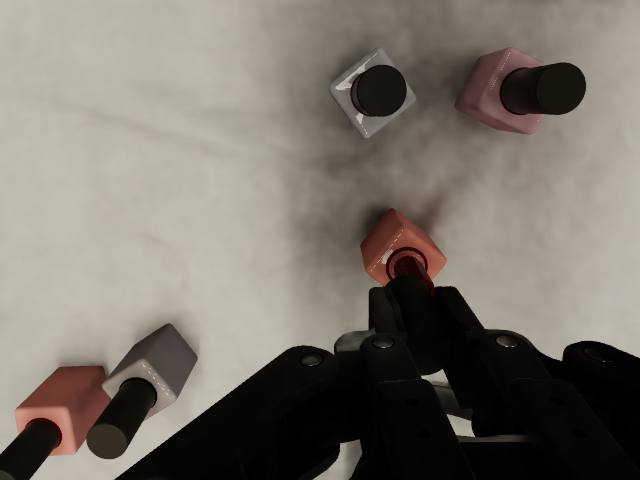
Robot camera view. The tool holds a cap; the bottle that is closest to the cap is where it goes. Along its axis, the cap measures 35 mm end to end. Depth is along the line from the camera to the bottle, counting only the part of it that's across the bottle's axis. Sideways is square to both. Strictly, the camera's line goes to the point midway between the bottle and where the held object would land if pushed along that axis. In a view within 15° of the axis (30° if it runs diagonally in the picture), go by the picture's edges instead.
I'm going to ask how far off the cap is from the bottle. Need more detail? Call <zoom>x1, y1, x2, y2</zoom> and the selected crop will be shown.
<zoom>350, 230, 480, 360</zoom>
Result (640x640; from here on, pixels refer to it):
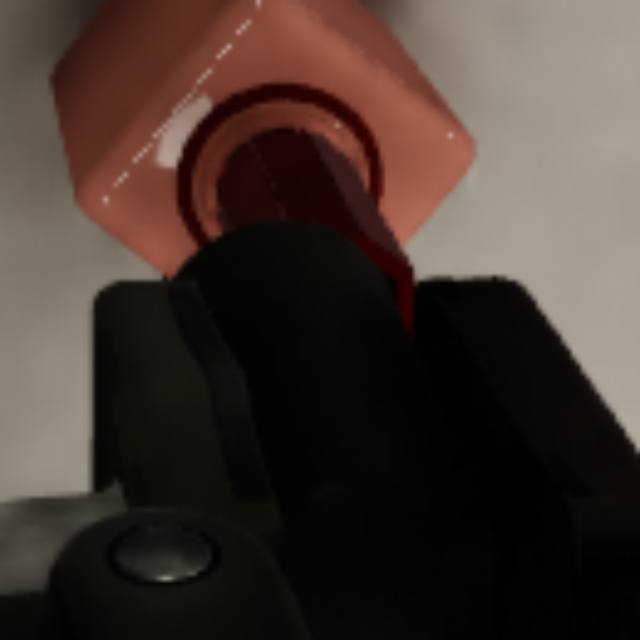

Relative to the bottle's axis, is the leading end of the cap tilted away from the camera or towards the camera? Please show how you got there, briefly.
If it were straight, the cap would be seen about 22° from end-on
It's seen about 29° from end-on
Its rear end leans 29 - 22 = 7° away from the camera, so its leading end points towards the camera
=> Towards

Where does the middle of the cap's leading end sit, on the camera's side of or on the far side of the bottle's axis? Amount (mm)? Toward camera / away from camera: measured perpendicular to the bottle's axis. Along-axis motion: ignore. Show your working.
Leading end at (274, 325), bottle at (340, 311)
Gap along the axis ≈ 12.4 mm
Pushed straight on, it lands at (251, 266)
Its miss has a component of 75.3 px towards the camera
Scale that way ≈ 12.35 px/mm
Offset = 75.3 / 12.35 = 6.1 mm
=> Camera's side, 6.1 mm

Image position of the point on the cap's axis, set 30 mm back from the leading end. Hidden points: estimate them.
(351, 558)

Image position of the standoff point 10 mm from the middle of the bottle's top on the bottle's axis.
(363, 359)

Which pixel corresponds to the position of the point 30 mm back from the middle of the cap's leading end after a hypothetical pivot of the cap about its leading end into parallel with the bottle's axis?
(345, 504)
